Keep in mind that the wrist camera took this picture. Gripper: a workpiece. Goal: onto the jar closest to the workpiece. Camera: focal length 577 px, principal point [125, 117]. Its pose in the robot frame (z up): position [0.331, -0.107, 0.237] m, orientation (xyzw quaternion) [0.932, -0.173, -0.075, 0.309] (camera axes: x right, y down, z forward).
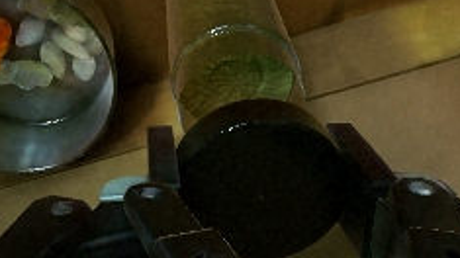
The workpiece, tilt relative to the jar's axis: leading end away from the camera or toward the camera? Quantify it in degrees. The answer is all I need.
away, 9°
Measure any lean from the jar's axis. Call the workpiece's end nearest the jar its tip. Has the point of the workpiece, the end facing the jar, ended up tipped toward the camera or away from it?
Away from it
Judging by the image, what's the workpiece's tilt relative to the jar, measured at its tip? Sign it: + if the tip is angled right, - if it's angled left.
-3°
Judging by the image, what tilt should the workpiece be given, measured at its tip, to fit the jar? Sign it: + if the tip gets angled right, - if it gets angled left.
3°
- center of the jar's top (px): [235, 85]
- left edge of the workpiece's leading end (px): [173, 188]
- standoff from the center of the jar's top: 42.5 mm
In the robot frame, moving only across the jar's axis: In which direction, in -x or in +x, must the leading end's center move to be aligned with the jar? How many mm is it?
+x, 0.3 mm
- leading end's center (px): [252, 171]
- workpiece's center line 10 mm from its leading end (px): [259, 192]
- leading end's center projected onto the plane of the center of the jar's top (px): [234, 85]
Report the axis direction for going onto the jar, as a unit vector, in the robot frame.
[0.00, 0.00, -1.00]
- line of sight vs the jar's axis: 35°
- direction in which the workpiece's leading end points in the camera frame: [0.02, -0.47, 0.88]
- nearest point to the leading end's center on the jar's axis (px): [254, 171]
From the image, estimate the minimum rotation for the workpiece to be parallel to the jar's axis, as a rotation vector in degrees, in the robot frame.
[8, -4, 0]
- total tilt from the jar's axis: 9°
